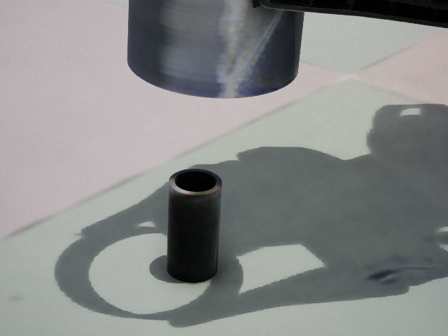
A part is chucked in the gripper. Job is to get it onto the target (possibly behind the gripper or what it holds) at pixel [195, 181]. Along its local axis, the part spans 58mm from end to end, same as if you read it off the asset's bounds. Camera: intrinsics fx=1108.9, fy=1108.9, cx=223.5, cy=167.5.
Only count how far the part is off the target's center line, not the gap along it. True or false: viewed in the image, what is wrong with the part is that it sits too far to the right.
True
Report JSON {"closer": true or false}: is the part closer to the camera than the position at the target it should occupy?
{"closer": true}
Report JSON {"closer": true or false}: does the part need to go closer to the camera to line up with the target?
{"closer": false}
